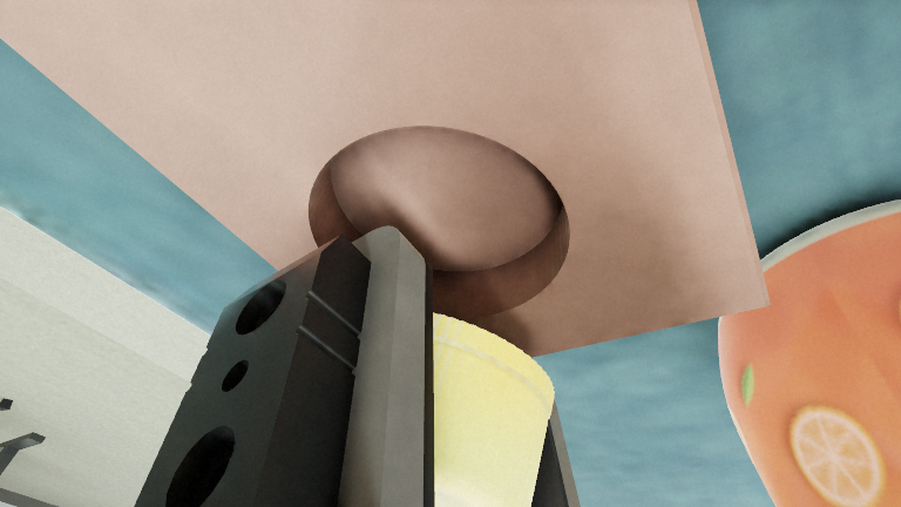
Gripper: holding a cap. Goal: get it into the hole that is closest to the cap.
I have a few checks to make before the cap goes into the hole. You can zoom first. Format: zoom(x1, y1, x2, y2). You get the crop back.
zoom(190, 47, 650, 507)
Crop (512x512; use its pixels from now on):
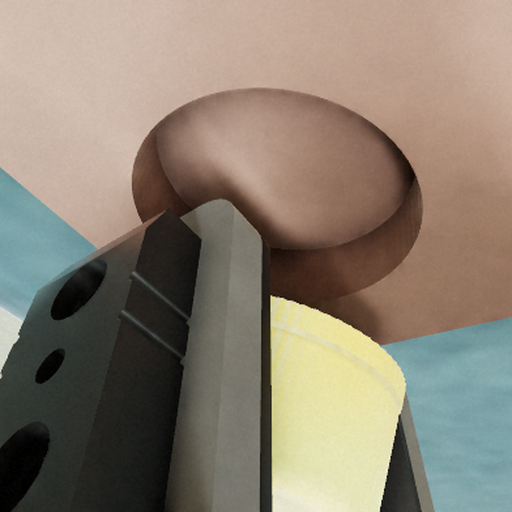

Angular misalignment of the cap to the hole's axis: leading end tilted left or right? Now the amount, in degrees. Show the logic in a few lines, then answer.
Leading end at (284, 356)
10 mm back along its center line: (259, 433)
If it were straight, that would be at (274, 433)
The difference has a component of 15.0 px left
At about 8.61 px/mm, that's 15.0 / 8.61 = 1.7 mm
Its back end leans asin(1.7 / 10) = 10° that way, so its leading end points right
=> Right, 10 deg

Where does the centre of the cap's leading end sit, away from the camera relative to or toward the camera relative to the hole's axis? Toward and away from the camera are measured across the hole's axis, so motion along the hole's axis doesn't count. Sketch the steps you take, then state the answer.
Leading end at (284, 356), hole at (274, 215)
Gap along the axis ≈ 9.7 mm
Pushed straight in, it lands at (293, 295)
Its miss has a component of 75.6 px away from the camera
Scale that way ≈ 4.98 px/mm
Offset = 75.6 / 4.98 = 15.2 mm
=> Away

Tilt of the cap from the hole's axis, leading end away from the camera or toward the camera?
Toward
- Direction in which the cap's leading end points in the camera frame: [0.30, -0.77, 0.57]
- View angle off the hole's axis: 45 deg
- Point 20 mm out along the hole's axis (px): (246, 364)
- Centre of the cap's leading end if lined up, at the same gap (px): (262, 278)
